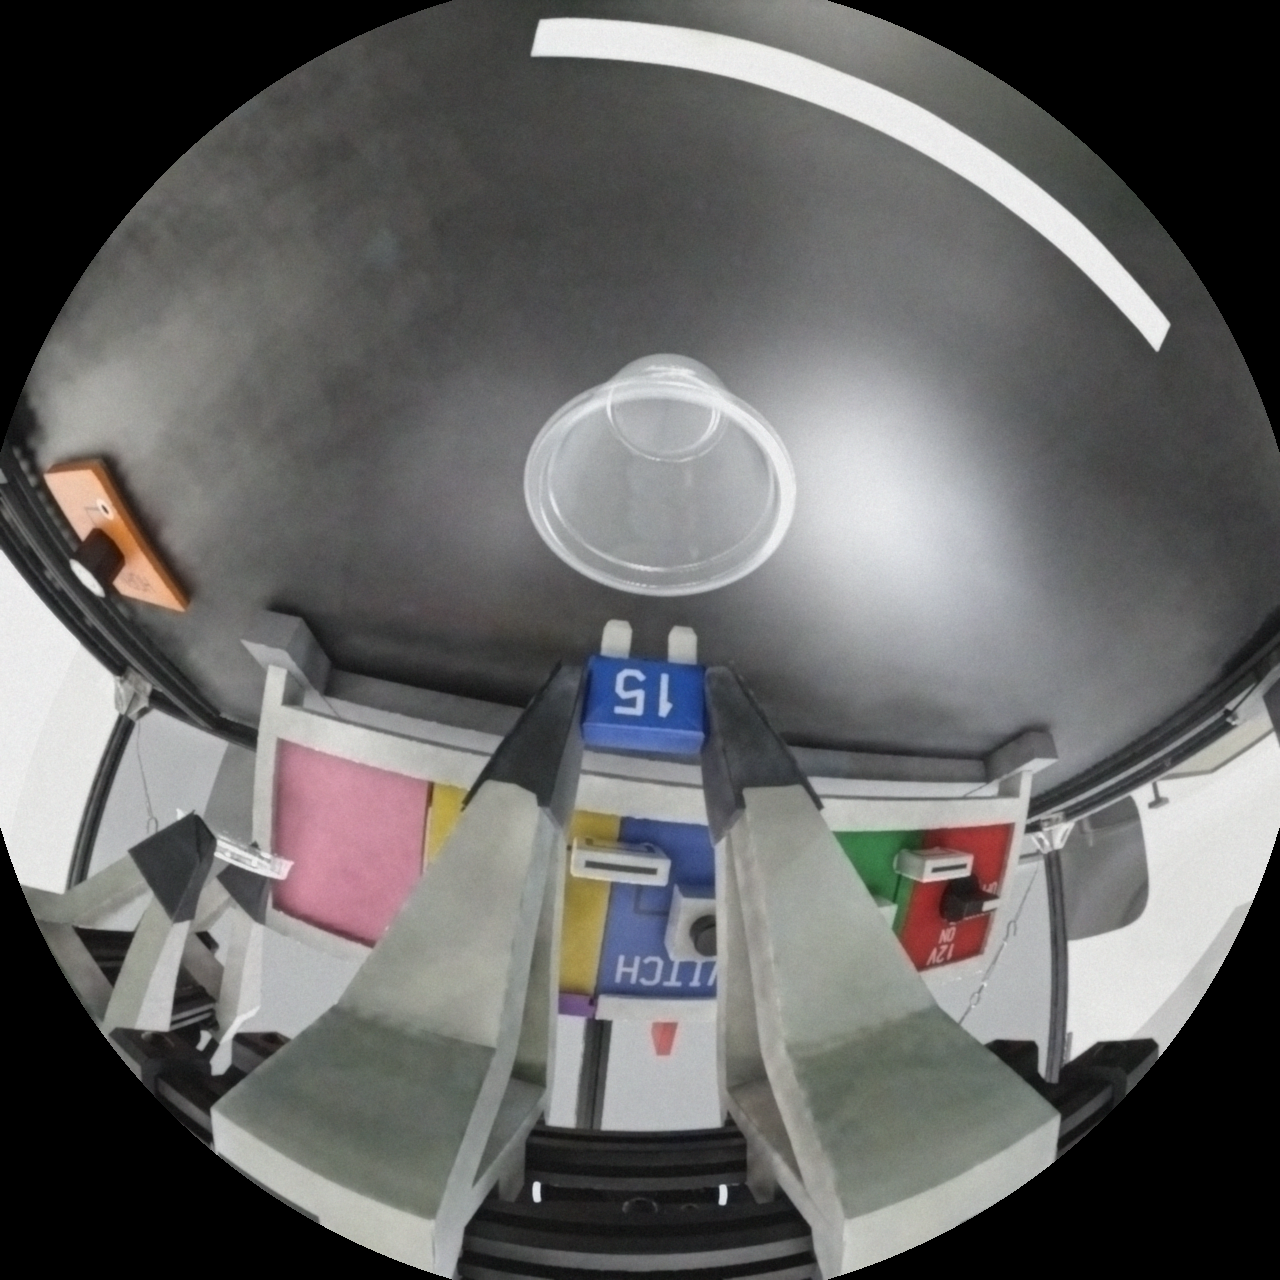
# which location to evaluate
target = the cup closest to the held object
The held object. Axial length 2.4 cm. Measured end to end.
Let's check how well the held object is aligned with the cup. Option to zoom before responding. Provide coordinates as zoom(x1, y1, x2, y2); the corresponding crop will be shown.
zoom(350, 260, 910, 820)
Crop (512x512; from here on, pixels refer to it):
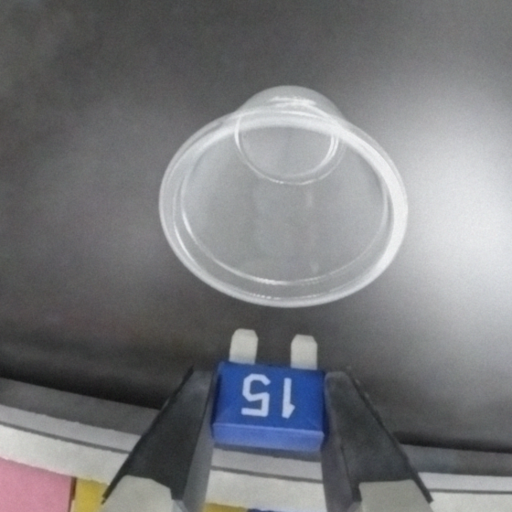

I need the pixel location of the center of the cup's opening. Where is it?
[282, 226]

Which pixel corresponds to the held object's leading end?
[275, 332]

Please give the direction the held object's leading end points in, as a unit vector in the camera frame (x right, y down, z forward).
[0.08, -0.81, 0.58]

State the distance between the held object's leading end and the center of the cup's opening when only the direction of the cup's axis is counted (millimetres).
5.2 mm

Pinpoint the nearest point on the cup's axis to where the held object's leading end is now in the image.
[280, 246]

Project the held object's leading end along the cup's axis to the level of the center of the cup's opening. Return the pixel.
[277, 313]

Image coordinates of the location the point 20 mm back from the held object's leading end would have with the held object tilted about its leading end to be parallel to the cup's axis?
[267, 421]

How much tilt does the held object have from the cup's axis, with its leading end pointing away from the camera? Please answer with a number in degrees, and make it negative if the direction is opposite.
0.1

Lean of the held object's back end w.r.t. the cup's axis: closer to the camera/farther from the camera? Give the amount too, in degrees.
closer, 0.1°

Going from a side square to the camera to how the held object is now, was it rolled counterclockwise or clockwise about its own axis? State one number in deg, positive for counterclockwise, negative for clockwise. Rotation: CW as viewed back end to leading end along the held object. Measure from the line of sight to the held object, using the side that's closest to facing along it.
-2.2

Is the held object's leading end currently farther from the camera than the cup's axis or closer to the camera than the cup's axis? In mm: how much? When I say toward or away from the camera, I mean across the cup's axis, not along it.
farther, 23.3 mm

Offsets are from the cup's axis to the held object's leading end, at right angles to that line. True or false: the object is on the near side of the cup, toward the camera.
False

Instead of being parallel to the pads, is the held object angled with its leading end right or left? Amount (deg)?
right, 3.4°

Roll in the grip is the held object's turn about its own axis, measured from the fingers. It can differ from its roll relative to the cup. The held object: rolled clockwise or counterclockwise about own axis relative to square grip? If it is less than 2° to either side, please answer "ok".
clockwise

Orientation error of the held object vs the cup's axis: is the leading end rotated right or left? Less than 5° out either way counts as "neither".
neither
